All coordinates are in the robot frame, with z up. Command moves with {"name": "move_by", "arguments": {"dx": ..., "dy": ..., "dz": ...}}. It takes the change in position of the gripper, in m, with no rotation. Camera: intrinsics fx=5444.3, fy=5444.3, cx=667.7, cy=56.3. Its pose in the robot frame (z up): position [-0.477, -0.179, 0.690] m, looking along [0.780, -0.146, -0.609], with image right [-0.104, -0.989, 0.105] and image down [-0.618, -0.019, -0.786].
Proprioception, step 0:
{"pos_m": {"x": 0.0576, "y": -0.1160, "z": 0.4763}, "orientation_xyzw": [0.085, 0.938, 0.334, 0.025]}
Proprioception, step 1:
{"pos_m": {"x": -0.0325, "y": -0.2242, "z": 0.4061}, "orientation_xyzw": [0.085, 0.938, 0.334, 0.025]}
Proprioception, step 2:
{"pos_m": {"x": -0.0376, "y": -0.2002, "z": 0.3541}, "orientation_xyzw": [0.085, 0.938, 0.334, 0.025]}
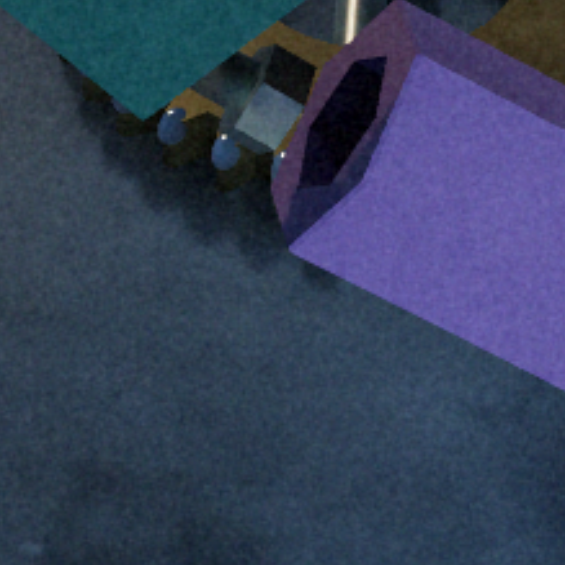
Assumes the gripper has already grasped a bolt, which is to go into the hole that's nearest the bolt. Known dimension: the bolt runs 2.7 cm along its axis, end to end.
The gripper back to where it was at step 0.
{"name": "move_by", "arguments": {"dx": 0.0952, "dy": 0.0842, "dz": 0.1222}}
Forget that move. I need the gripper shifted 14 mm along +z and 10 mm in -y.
{"name": "move_by", "arguments": {"dx": 0.0000, "dy": -0.0100, "dz": 0.0140}}
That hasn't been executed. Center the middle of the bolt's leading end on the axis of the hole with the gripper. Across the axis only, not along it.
{"name": "move_by", "arguments": {"dx": -0.0012, "dy": -0.0012, "dz": 0.0022}}
